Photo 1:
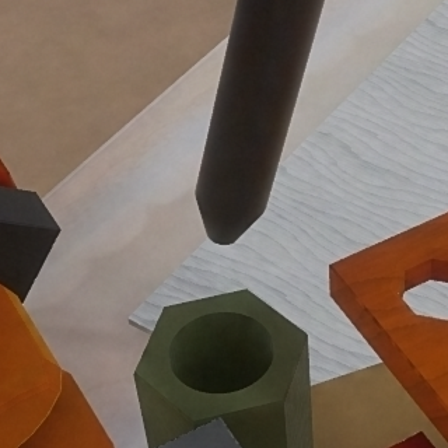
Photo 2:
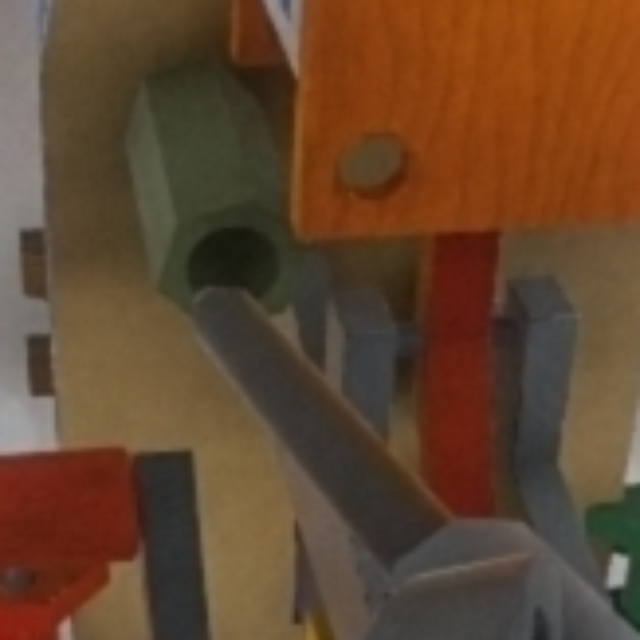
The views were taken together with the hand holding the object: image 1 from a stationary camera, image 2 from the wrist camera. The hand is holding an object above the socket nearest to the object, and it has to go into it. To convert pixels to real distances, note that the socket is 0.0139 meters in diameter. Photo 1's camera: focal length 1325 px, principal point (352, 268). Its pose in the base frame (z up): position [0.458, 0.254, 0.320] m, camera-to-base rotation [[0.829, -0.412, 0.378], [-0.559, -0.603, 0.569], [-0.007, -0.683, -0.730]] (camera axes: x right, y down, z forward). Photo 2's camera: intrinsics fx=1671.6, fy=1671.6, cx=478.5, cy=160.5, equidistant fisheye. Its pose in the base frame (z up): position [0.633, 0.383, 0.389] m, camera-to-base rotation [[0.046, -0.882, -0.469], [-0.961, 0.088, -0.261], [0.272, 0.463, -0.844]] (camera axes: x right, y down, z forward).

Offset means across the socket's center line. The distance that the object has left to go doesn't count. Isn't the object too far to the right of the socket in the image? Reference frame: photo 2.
No
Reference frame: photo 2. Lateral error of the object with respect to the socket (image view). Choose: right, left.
Left
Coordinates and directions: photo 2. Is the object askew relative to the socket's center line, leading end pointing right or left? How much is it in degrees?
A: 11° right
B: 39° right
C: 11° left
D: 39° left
C
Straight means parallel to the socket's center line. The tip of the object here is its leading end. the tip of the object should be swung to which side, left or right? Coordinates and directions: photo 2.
right
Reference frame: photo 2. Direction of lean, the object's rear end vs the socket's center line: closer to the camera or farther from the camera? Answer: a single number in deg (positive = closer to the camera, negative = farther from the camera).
9
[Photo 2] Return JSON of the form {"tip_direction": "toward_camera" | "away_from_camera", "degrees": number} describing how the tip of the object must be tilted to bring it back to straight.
{"tip_direction": "toward_camera", "degrees": 9}
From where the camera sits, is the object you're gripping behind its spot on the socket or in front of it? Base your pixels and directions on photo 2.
In front
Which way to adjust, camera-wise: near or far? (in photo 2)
Far.
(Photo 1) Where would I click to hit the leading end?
(222, 234)
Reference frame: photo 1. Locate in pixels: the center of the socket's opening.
(221, 351)
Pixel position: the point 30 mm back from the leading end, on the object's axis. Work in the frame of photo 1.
(266, 55)
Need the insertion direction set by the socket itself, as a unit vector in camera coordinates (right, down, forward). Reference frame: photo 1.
[0.01, 0.68, 0.73]
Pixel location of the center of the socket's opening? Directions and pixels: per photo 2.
(233, 268)
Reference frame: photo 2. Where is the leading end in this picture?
(209, 300)
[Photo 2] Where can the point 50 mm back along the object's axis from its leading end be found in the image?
(344, 459)
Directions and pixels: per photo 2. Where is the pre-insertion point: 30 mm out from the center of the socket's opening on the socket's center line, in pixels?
(268, 388)
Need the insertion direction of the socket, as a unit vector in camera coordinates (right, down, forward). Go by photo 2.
[-0.27, -0.46, 0.84]
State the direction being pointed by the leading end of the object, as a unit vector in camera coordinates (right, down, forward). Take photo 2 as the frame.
[-0.43, -0.27, 0.86]
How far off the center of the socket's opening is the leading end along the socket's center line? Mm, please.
15 mm
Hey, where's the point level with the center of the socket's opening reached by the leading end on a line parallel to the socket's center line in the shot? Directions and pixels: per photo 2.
(195, 244)
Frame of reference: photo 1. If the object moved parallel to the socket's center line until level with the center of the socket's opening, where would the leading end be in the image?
(230, 312)
